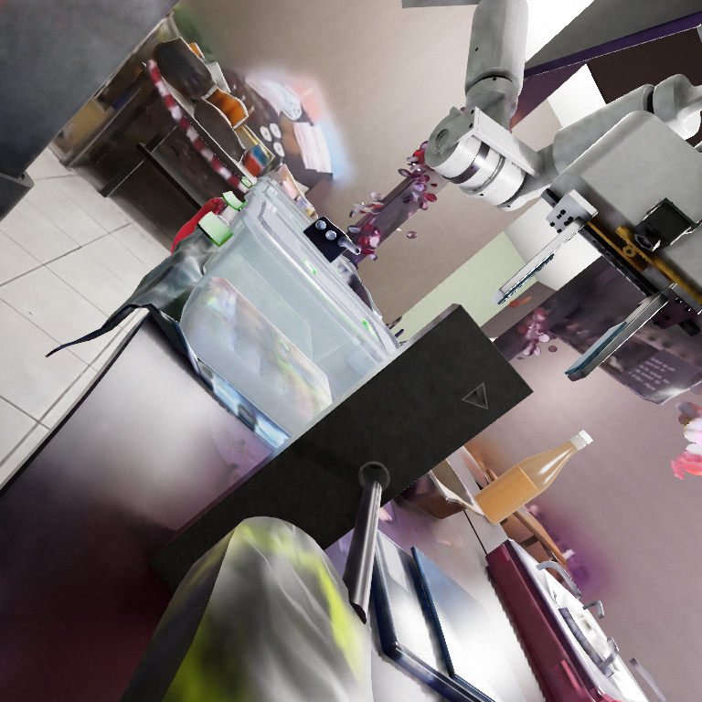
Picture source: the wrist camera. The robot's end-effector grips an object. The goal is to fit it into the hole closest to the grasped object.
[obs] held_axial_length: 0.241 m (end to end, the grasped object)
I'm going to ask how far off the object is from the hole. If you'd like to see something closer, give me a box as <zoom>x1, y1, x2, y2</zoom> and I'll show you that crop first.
<zoom>320, 430, 420, 530</zoom>
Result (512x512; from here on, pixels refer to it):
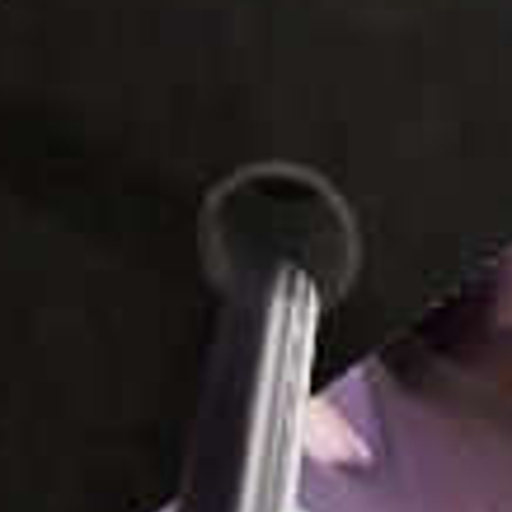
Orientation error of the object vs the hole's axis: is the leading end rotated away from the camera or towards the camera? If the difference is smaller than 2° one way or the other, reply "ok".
Away
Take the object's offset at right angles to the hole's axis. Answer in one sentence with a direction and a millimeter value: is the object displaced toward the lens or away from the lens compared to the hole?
It is displaced 4.9 mm away from the lens.
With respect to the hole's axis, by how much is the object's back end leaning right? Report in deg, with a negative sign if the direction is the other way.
0
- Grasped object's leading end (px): (271, 301)
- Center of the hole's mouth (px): (278, 243)
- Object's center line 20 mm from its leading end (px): (259, 395)
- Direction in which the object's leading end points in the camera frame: [0.09, -0.06, 0.99]
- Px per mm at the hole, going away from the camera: 11.0
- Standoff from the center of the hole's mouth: 1.1 mm
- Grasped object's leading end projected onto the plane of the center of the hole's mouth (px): (271, 296)
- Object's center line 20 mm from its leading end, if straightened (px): (255, 410)
